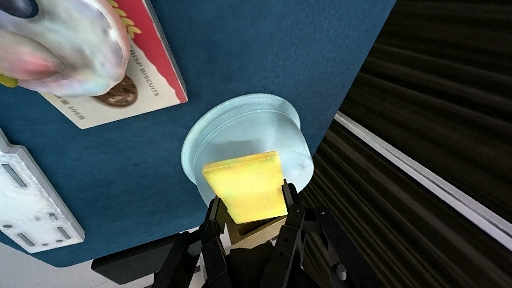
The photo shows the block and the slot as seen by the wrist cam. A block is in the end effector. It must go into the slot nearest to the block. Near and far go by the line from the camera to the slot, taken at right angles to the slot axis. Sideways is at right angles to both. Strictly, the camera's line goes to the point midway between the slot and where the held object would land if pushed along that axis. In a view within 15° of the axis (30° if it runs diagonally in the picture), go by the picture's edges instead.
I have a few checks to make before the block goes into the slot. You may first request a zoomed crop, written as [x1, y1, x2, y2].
[220, 140, 330, 250]
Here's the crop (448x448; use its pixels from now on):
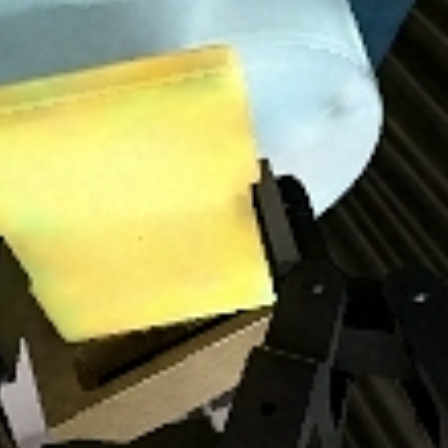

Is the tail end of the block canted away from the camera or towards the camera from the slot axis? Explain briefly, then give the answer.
Leading end at [169, 308]
50 mm back along its center line: [135, 221]
If it were straight, that would be at [138, 244]
The difference has a component of 22.3 px away from the camera
At about 3.45 px/mm, that's 22.3 / 3.45 = 6.5 mm
Its tail end leans asin(6.5 / 50) = 7° that way, so its leading end points towards the camera
=> Away

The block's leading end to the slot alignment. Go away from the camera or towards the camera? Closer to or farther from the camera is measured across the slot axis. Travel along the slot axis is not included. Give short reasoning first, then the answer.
Leading end at [169, 308], slot at [179, 320]
Gap along the axis ≈ 3.0 mm
Pushed straight in, it lands at [171, 311]
Its miss has a component of 12.4 px away from the camera
Scale that way ≈ 3.18 px/mm
Offset = 12.4 / 3.18 = 3.9 mm
=> Towards

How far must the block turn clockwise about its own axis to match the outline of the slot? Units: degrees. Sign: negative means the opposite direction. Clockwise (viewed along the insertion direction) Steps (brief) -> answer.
Across its leading end, its midline runs from [67, 327] to [274, 288]
Matched to the slot, that would run from [71, 356] to [264, 262]
So it's rolled about 16° clockwise
=> -16
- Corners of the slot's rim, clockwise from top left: [69, 352], [268, 252], [289, 289], [82, 396]
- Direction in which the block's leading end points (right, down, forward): [0.21, 0.75, 0.62]
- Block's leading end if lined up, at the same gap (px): [177, 317]
